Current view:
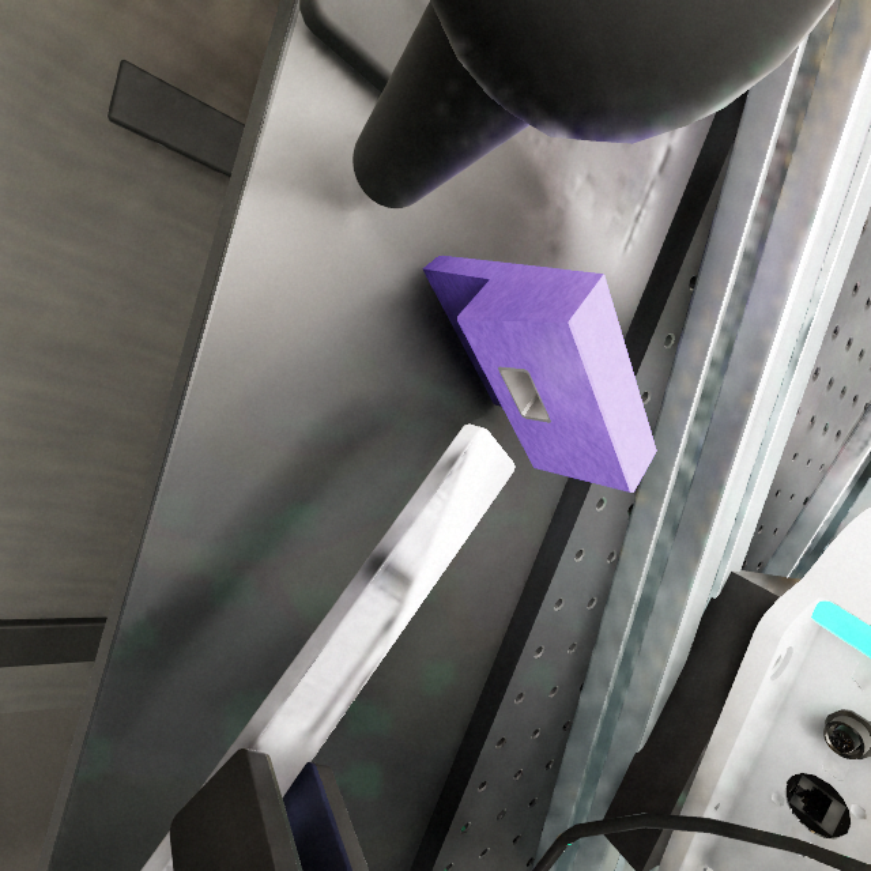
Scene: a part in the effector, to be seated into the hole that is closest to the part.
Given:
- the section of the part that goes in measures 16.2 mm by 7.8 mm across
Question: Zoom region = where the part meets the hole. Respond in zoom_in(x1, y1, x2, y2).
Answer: zoom_in(260, 340, 660, 740)
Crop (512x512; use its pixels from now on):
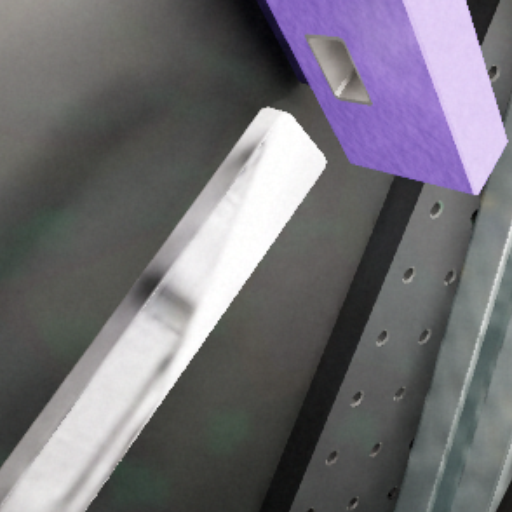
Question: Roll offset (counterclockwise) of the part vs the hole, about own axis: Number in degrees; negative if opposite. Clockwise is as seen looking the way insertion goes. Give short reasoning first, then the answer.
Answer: Across its leading end, its midline runs from (275, 106) to (319, 152)
Matched to the hole, that would run from (279, 107) to (316, 150)
So it's rolled about 8° counterclockwise
Answer: 8
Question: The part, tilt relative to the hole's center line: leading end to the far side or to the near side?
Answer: Near side
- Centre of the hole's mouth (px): (339, 70)
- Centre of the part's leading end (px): (298, 129)
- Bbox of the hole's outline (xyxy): [307, 37, 370, 102]
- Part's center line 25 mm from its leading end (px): (223, 233)
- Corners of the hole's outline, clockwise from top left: (307, 37), (342, 41), (370, 102), (336, 96)
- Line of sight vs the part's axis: 76°
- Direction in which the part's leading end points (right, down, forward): [0.59, -0.79, 0.19]
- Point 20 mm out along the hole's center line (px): (287, 141)
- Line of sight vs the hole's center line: 58°
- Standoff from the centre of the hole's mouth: 16.4 mm
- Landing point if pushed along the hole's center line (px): (340, 72)
